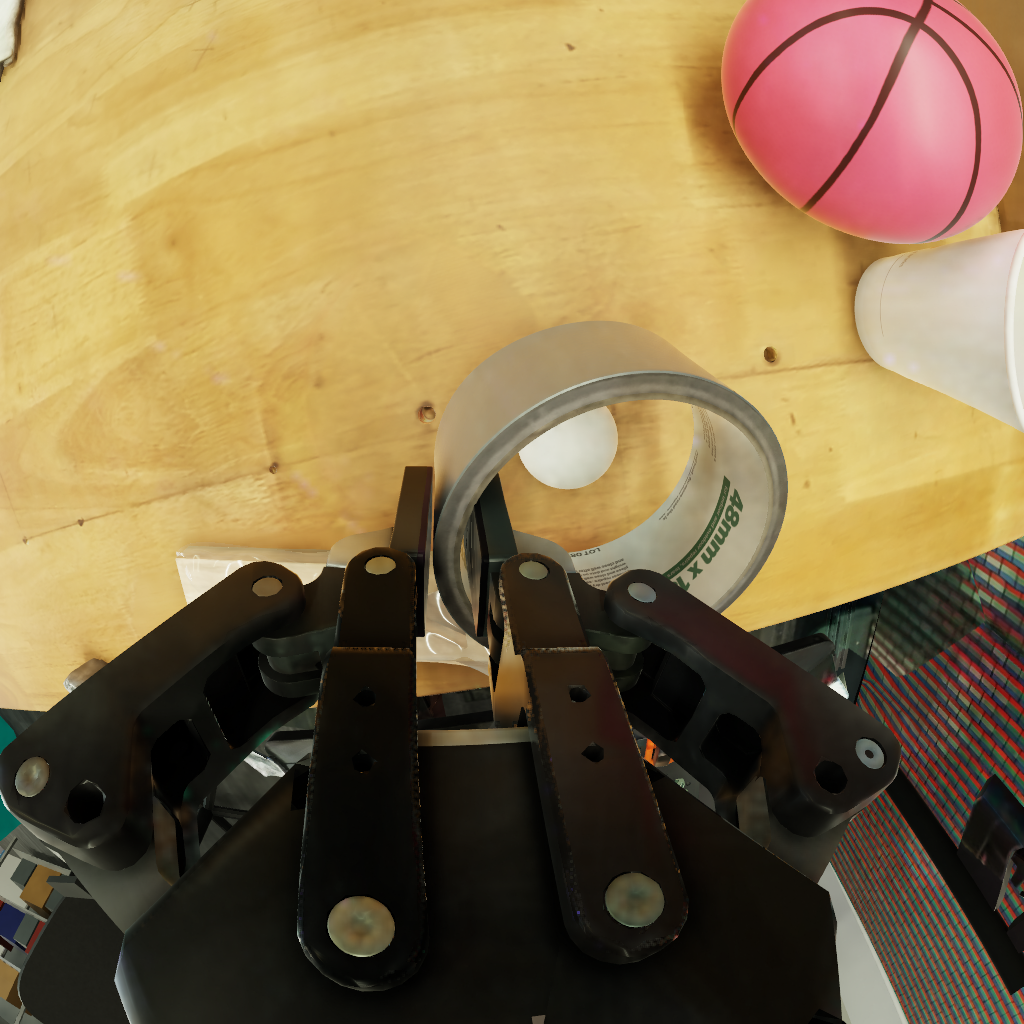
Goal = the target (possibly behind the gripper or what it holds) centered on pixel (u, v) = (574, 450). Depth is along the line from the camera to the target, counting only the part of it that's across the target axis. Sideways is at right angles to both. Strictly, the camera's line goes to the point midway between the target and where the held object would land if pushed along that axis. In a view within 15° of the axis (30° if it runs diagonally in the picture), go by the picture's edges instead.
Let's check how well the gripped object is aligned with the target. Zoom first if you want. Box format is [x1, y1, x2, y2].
[320, 240, 710, 630]
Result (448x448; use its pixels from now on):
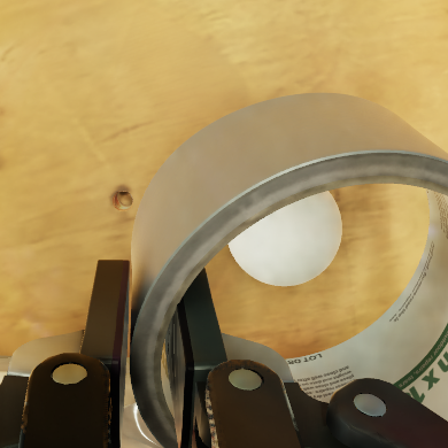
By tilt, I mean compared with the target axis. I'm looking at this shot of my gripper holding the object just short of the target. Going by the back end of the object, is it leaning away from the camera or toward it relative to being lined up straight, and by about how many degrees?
Away from the camera, 14.6°
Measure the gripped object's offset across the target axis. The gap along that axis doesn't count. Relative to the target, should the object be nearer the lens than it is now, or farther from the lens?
Farther
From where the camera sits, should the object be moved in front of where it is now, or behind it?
behind
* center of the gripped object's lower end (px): (299, 251)
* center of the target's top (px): (292, 242)
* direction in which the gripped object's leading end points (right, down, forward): [-0.14, -0.56, 0.82]
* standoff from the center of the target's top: 20.5 mm
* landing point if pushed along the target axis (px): (289, 233)
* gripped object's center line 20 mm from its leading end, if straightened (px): (311, 273)
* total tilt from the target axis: 14.7 degrees
